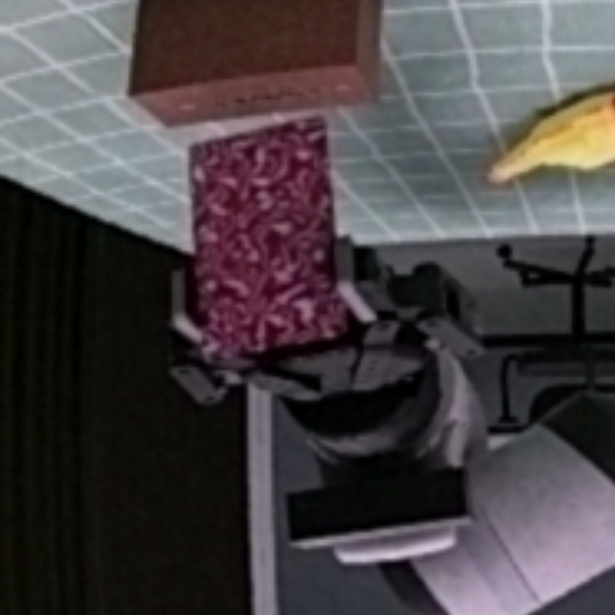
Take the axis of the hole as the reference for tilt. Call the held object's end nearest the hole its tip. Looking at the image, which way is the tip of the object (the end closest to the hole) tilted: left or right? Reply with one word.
left

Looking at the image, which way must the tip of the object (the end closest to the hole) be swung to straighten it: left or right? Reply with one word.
right

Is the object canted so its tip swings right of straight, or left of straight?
Left

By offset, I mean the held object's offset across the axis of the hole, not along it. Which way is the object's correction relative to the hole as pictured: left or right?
Right

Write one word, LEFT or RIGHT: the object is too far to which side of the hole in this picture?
LEFT

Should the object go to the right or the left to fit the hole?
It should go to the right.
